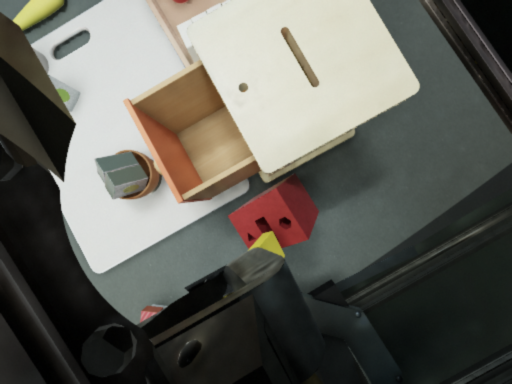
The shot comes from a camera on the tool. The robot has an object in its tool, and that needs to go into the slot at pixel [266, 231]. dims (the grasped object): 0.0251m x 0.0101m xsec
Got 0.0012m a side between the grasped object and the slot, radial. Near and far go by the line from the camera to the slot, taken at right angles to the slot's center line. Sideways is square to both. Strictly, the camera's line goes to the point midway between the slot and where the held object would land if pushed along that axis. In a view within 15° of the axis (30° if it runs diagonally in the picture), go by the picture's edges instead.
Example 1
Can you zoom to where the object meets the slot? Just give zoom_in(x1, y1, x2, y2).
zoom_in(240, 190, 340, 290)
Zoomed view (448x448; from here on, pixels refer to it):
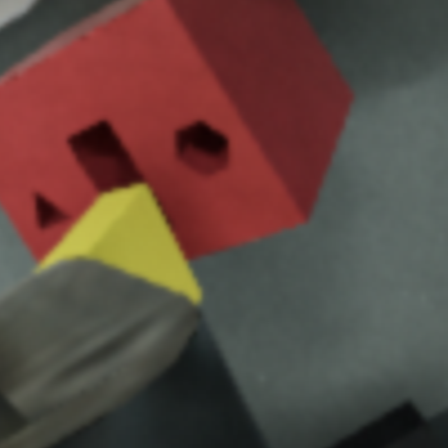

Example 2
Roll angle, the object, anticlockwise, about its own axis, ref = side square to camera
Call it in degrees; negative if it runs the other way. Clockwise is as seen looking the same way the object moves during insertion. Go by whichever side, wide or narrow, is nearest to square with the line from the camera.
-34

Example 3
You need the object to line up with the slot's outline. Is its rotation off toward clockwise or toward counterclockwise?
It's off toward clockwise.

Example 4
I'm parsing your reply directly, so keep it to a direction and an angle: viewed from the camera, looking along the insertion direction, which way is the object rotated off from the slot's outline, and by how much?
clockwise 7°

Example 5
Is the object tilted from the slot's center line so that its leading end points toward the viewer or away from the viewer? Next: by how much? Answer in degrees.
Toward, 1°

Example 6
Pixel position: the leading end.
(154, 241)

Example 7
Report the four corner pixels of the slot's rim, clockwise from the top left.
(64, 139), (106, 118), (176, 229), (131, 245)

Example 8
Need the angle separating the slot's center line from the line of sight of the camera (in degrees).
40°

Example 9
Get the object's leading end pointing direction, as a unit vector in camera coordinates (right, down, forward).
[0.48, -0.30, 0.82]

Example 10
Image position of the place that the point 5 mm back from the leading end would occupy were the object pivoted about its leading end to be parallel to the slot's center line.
(144, 256)

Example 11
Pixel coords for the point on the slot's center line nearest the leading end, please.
(95, 213)

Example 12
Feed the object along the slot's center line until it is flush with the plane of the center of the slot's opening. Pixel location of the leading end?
(175, 209)

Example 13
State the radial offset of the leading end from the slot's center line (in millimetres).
13 mm
